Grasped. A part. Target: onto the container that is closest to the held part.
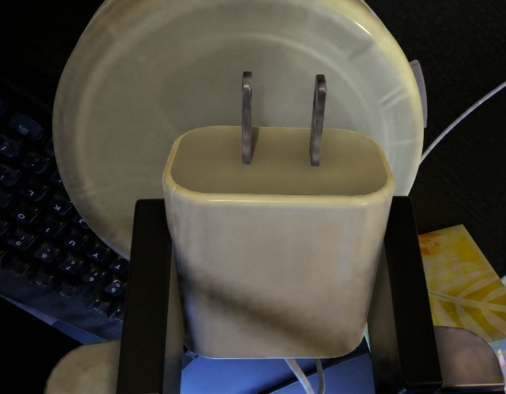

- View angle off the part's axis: 35.4°
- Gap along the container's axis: 28 mm
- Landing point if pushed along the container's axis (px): [266, 147]
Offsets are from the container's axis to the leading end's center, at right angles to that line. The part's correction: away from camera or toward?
Away from the camera.
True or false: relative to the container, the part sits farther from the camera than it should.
False
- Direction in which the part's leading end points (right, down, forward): [-0.06, -0.56, 0.82]
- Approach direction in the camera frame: [-0.15, -0.57, 0.81]
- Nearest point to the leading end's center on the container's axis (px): [257, 225]
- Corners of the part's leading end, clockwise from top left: [200, 121], [358, 127], [337, 272], [208, 270]
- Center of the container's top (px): [250, 165]
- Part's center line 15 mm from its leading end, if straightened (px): [284, 246]
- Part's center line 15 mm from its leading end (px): [277, 246]
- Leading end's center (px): [276, 205]
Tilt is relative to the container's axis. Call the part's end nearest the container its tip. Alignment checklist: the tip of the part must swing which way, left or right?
left
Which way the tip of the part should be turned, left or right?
It should be turned to the left.
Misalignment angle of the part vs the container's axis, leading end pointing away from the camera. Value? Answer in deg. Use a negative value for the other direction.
0.9
